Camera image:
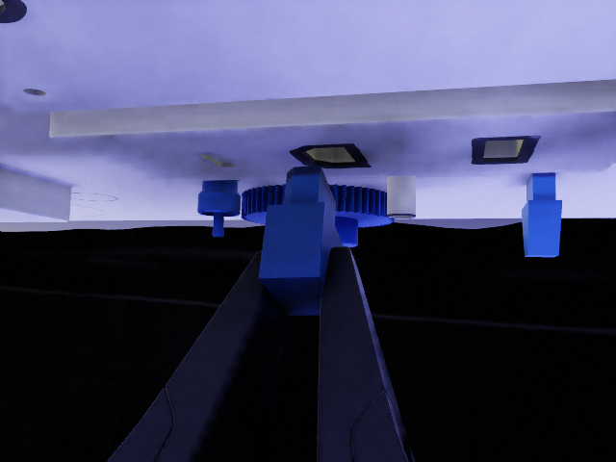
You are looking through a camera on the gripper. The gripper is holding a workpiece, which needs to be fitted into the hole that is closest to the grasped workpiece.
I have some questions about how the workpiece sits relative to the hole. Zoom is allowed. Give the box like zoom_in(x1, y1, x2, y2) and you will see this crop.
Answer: zoom_in(200, 80, 450, 330)
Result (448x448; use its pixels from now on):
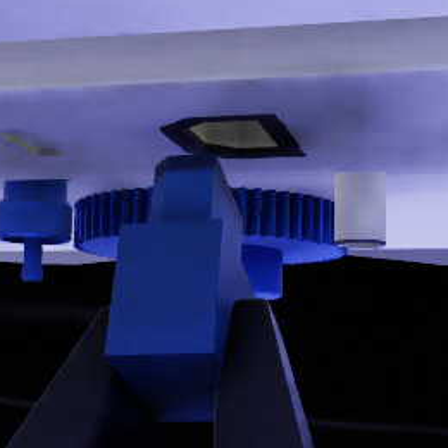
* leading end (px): (199, 191)
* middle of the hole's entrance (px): (232, 139)
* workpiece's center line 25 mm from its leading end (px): (183, 376)
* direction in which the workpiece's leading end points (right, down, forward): [0.07, -0.89, 0.46]
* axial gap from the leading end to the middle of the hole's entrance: 6.7 mm
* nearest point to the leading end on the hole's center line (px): (231, 192)
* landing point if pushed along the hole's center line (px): (200, 138)

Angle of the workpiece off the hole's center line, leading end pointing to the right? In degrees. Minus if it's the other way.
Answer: +3

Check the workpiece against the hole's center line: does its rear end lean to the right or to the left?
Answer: left

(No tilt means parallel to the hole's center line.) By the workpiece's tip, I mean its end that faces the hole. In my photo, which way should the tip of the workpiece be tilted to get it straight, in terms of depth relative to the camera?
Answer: Toward the camera
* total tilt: 22°
